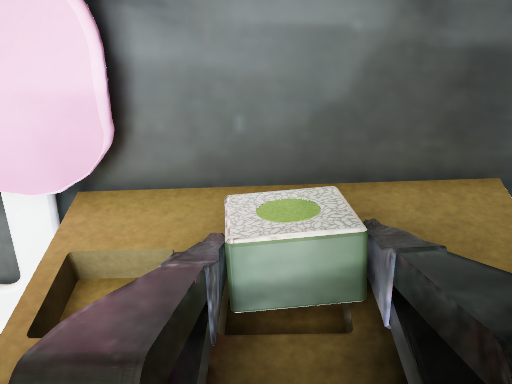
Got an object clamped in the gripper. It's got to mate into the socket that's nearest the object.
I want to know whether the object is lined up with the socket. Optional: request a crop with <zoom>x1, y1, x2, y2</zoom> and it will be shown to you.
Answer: <zoom>222, 94, 512, 384</zoom>
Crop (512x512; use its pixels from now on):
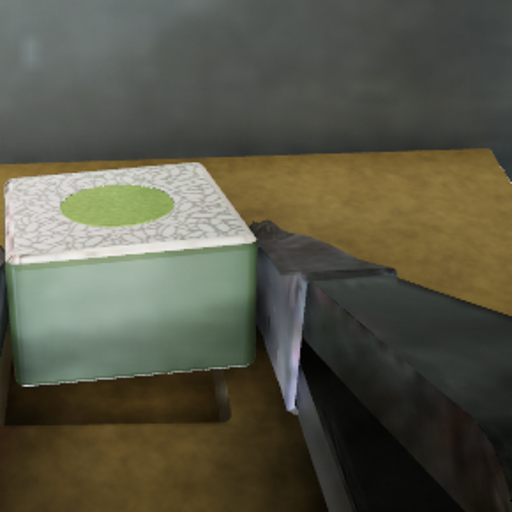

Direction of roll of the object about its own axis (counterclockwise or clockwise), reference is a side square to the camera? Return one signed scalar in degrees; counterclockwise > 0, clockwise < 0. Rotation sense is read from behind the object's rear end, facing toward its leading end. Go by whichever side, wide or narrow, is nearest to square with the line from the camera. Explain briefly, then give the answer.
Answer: Across its leading end, its midline runs from [12, 325] to [228, 306]
Square to the camera, that would run from [13, 318] to [231, 313]
So it's rolled about 7° counterclockwise
=> 7

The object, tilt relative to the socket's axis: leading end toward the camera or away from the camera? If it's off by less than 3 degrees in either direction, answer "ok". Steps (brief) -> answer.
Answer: If it were straight, the object would be seen about 46° from end-on
It's seen about 58° from end-on
Its rear end leans 58 - 46 = 12° away from the camera, so its leading end points toward the camera
=> Toward

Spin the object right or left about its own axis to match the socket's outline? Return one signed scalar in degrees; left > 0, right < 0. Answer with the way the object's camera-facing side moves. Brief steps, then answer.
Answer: Across its leading end, its midline runs from [12, 325] to [228, 306]
Matched to the socket, that would run from [13, 318] to [230, 312]
So it's rolled about 7° right
=> 7

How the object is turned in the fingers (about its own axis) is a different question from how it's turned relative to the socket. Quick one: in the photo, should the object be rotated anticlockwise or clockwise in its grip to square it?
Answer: It should be rotated clockwise in its grip.

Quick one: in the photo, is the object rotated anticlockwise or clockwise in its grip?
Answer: It's rotated anticlockwise in its grip.
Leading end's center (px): [121, 315]
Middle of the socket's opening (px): [108, 338]
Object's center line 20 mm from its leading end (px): [117, 211]
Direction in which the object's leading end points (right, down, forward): [0.05, 0.92, 0.39]
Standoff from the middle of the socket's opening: 5.5 mm
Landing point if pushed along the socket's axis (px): [121, 338]
